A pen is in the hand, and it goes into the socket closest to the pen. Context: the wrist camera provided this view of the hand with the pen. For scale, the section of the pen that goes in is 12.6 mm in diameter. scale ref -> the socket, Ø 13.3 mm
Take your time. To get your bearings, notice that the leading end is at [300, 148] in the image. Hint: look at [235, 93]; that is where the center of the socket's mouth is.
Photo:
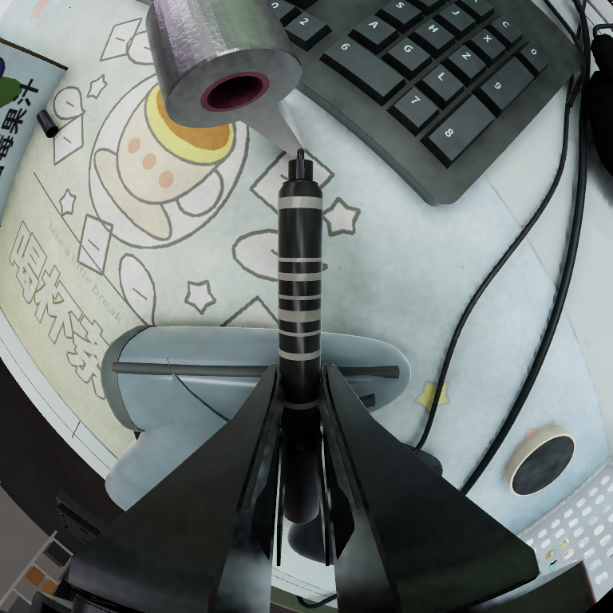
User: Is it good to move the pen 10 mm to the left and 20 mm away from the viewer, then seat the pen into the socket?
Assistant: No. That move goes the wrong way. Swing the pen's tail end 20° to the right, pivoting on its leading end. Shift the pen 10 mm to the left and 20 mm toward the viewer. Then push it straight in.
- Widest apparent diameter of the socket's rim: 59 px
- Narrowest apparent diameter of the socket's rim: 27 px
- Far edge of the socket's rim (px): [241, 104]
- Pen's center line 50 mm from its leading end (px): [299, 322]
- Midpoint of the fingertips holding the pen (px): [299, 380]
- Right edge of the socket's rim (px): [262, 82]
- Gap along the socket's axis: 13 mm
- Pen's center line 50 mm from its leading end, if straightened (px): [357, 313]
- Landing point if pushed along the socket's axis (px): [285, 110]
